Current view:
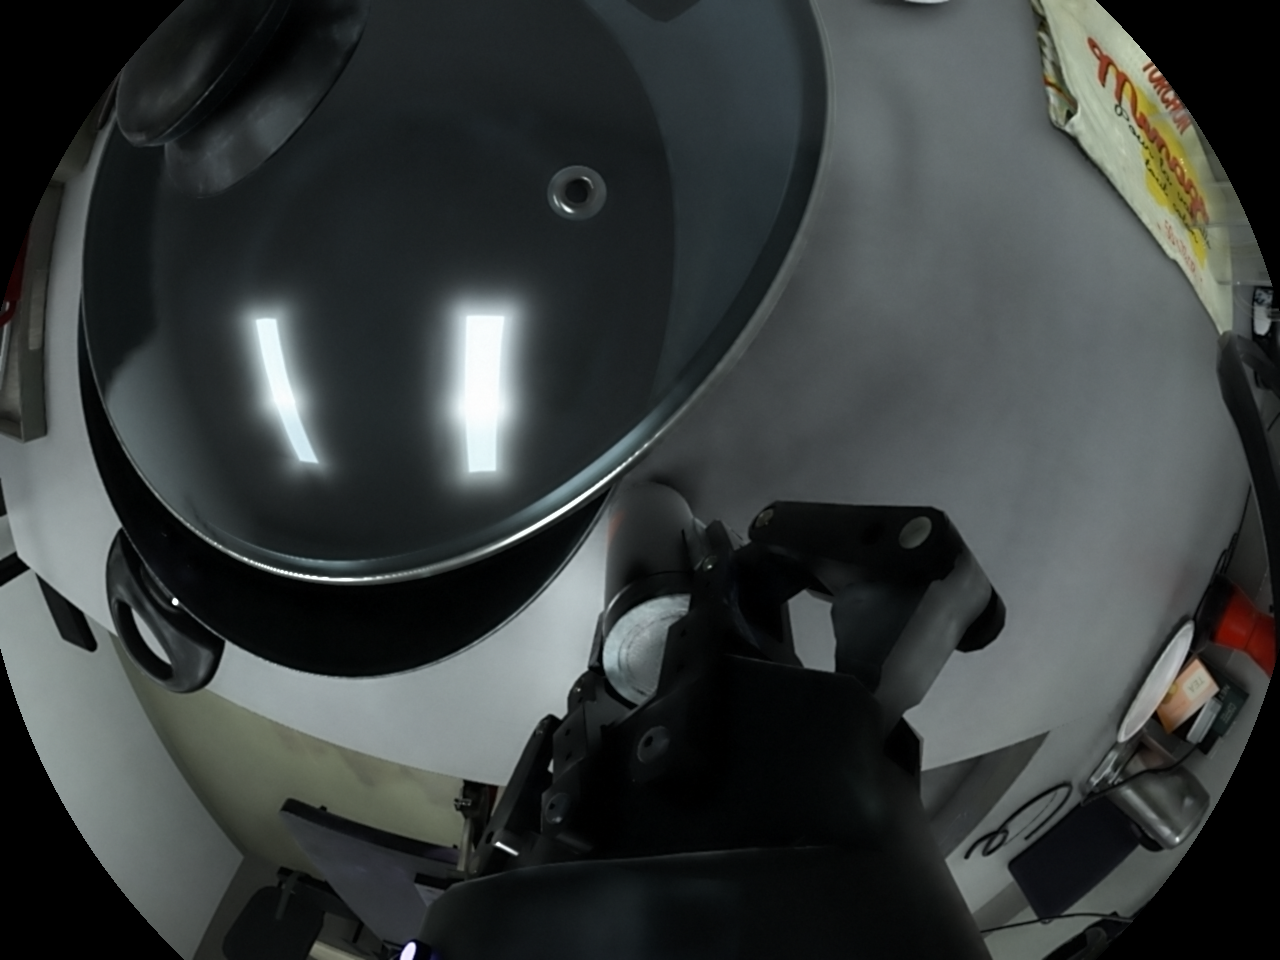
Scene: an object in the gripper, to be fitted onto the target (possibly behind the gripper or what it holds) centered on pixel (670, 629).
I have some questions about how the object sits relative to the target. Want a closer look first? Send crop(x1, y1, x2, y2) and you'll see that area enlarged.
crop(530, 490, 810, 770)
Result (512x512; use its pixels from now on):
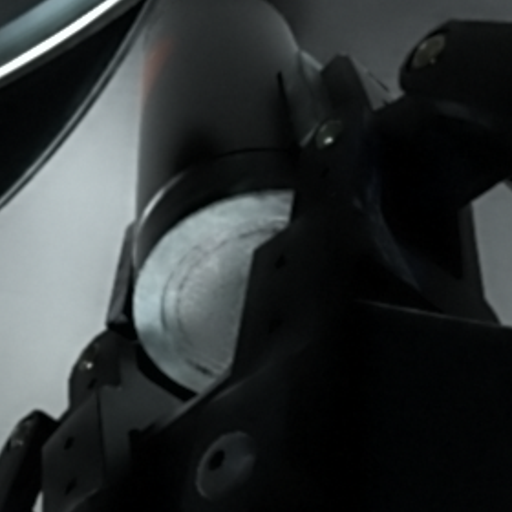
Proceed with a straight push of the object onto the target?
Yes. It's lined up and straight, so guide it straight on.
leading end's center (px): [258, 260]
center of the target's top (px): [256, 255]
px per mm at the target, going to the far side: 4.8
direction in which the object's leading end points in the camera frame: [-0.05, -0.27, 0.96]
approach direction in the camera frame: [-0.05, -0.27, 0.96]
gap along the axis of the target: 2.2 mm
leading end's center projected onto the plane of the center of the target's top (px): [257, 253]
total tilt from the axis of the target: 0°
